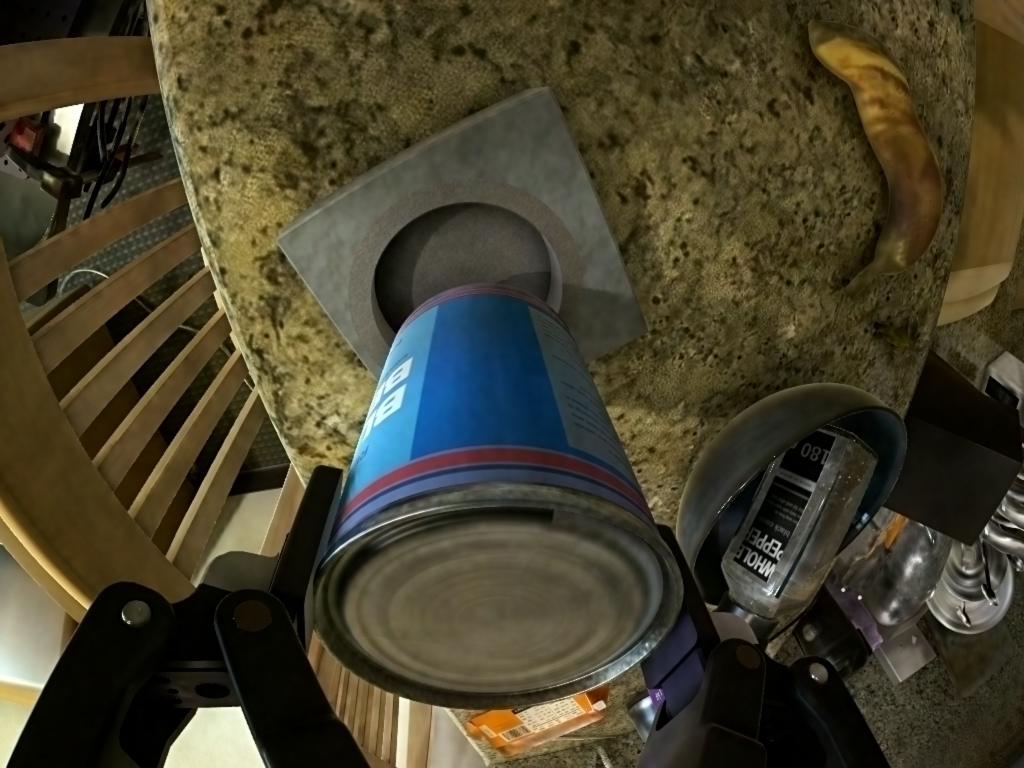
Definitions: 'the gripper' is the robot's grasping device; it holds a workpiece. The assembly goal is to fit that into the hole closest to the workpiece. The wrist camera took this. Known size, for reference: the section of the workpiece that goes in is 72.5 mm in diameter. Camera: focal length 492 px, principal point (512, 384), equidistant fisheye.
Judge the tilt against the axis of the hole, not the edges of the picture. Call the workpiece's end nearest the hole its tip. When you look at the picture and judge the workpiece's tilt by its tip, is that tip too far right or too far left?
The tip is too far right.
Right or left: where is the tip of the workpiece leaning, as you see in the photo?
right
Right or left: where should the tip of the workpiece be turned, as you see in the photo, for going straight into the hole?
left
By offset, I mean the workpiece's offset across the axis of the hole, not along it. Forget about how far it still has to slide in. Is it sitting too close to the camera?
No
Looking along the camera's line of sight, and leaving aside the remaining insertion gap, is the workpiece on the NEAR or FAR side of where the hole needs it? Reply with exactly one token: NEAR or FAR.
FAR
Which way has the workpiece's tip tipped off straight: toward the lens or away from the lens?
Away from the lens, by 5°.
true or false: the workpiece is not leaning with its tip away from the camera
false
